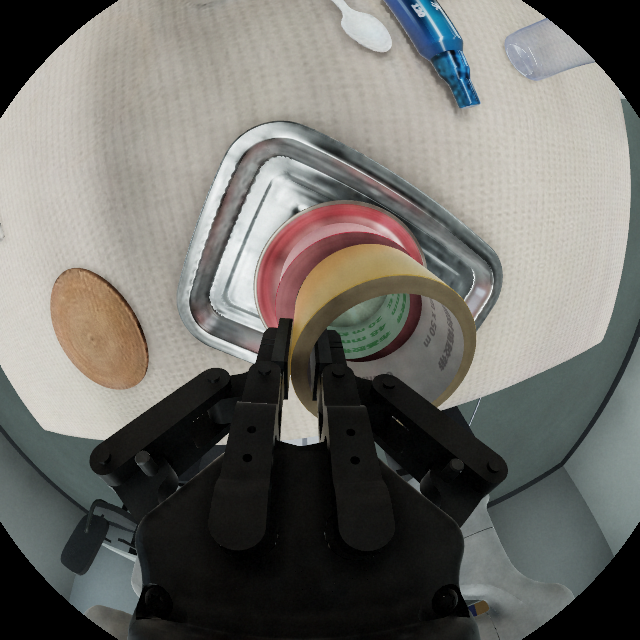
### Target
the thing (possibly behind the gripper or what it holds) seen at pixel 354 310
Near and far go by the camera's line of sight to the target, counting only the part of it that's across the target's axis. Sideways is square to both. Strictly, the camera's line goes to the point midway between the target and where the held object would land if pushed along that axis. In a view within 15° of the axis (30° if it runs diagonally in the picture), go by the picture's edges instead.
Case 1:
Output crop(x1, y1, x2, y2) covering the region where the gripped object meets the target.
crop(210, 170, 520, 480)
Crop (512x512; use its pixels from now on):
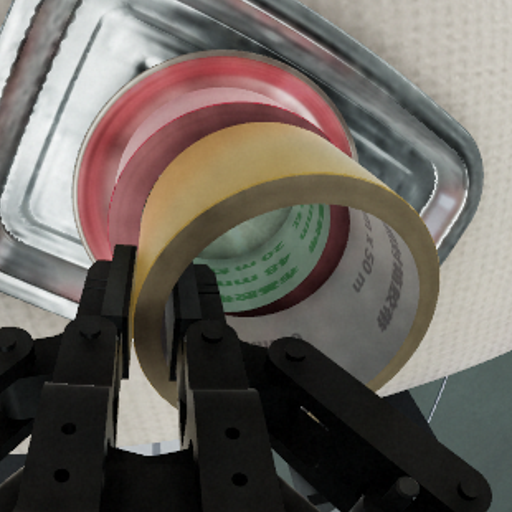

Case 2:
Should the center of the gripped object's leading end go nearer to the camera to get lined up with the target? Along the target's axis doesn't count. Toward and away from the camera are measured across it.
Yes

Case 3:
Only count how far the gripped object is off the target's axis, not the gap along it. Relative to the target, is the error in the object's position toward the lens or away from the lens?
Away from the lens

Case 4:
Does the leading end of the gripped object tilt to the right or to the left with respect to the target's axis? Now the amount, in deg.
Right, 1°

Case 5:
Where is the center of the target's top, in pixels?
(238, 232)

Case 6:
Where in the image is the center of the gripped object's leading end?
(258, 238)

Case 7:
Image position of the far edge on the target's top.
(281, 323)

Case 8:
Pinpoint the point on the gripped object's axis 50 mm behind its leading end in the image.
(292, 317)

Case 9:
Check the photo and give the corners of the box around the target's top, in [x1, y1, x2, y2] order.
[108, 100, 357, 335]

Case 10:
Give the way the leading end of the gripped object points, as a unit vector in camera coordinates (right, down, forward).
[-0.04, -0.47, 0.88]

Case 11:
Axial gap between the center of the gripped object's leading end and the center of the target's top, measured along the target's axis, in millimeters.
3.2 mm

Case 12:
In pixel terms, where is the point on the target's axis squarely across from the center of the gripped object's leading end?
(240, 236)

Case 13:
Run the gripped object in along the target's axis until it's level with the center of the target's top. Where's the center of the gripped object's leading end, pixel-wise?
(257, 235)
